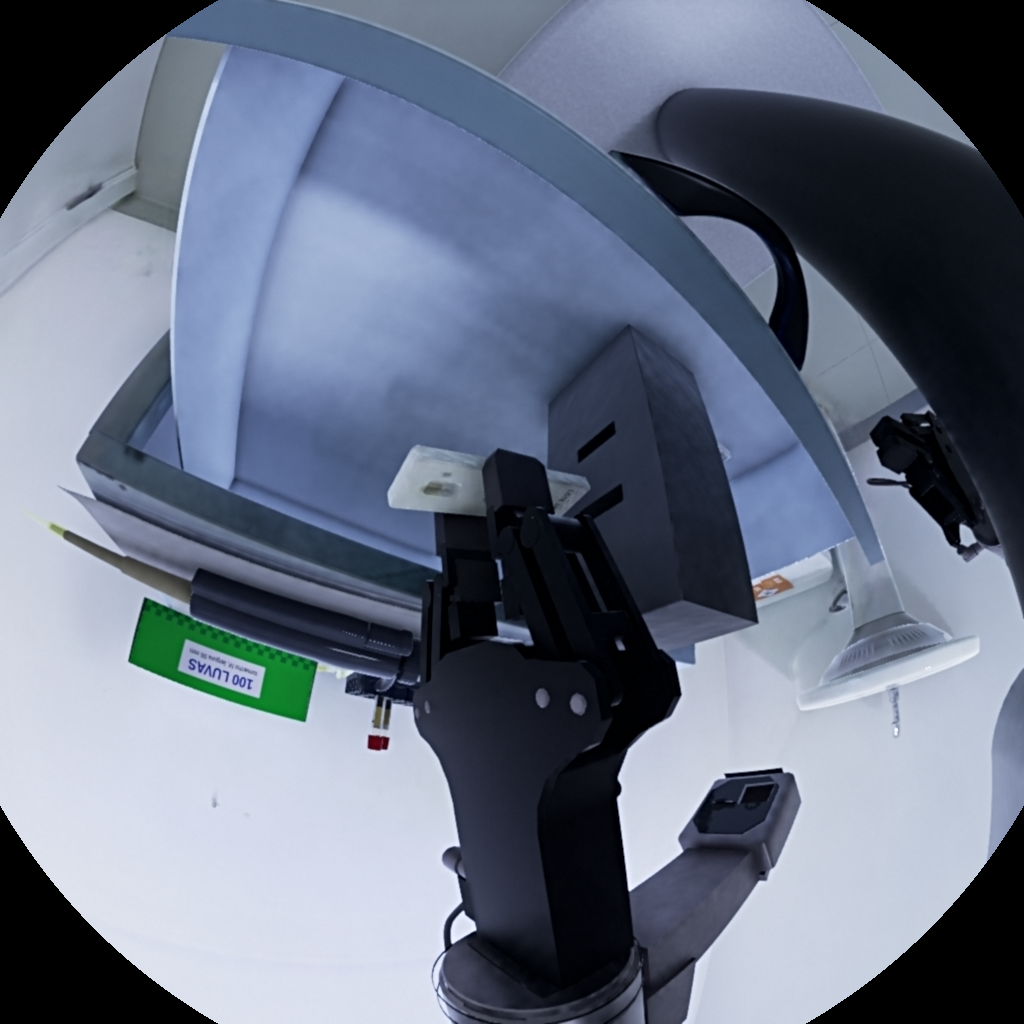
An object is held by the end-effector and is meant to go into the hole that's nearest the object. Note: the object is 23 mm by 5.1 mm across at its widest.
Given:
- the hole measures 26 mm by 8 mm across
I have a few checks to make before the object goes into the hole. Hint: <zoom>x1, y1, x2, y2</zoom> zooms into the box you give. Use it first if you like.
<zoom>360, 340, 710, 690</zoom>
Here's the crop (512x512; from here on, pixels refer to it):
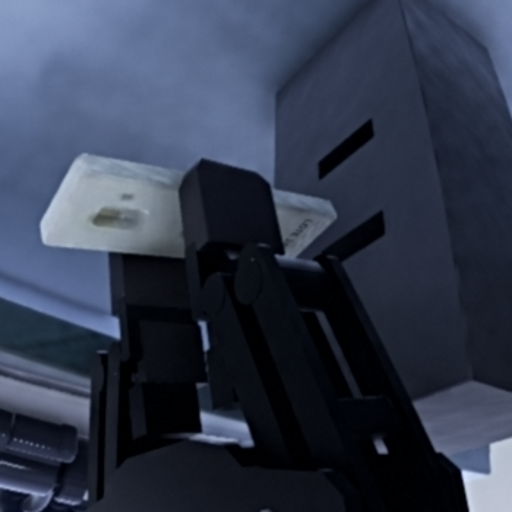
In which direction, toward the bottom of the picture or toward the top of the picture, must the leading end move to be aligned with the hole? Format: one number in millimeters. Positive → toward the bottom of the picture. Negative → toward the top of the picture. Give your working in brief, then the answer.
Leading end at (308, 234), hole at (351, 243)
Gap along the axis ≈ 14.2 mm
Pushed straight in, it lands at (349, 252)
Its miss has a component of 9.5 px toward the bottom of the picture
Scale that way ≈ 3.67 px/mm
Offset = 9.5 / 3.67 = 2.6 mm
So: -2.6
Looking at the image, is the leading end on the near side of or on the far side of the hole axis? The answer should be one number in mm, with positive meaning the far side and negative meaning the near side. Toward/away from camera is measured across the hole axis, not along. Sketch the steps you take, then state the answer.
Leading end at (308, 234), hole at (351, 243)
Gap along the axis ≈ 14.2 mm
Pushed straight in, it lands at (349, 252)
Its miss has a component of 1.8 px to the near side
Scale that way ≈ 2.12 px/mm
Offset = 1.8 / 2.12 = 0.8 mm
So: -0.8
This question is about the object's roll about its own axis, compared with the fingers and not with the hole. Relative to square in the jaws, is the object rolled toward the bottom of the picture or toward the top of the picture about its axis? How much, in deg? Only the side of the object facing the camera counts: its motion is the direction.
10° up
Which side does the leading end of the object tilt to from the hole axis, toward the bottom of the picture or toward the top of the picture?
Up
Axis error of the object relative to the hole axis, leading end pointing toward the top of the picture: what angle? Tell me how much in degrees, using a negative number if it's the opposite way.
11
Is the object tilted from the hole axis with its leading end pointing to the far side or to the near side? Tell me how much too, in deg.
15° to the far side
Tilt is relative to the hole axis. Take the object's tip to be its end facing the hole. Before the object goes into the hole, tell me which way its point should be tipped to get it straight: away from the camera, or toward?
Toward
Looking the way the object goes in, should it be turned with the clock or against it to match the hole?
With it
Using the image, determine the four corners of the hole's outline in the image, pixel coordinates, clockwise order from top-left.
(321, 251), (382, 208), (385, 234), (321, 275)
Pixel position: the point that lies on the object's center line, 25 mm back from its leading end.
(233, 224)
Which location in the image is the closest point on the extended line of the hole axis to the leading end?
(310, 225)
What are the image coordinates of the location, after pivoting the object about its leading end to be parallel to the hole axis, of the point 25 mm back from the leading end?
(226, 200)
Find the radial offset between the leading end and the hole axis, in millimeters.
2.7
